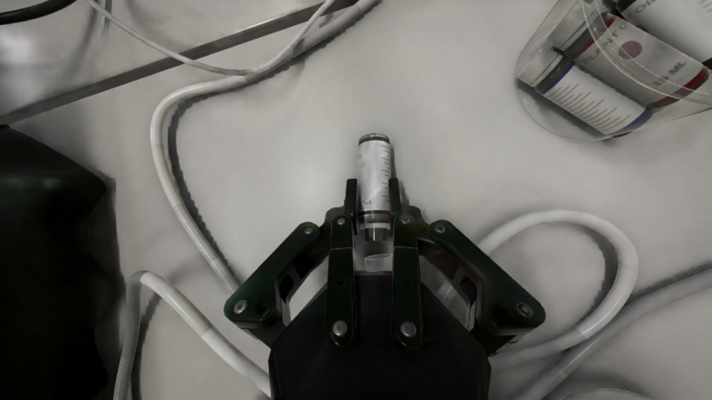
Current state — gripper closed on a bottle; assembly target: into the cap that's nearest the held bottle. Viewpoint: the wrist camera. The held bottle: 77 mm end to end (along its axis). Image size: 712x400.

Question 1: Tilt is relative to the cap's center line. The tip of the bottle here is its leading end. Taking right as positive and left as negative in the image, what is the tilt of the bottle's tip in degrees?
-7°

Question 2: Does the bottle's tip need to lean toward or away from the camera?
It needs to lean away from the camera.
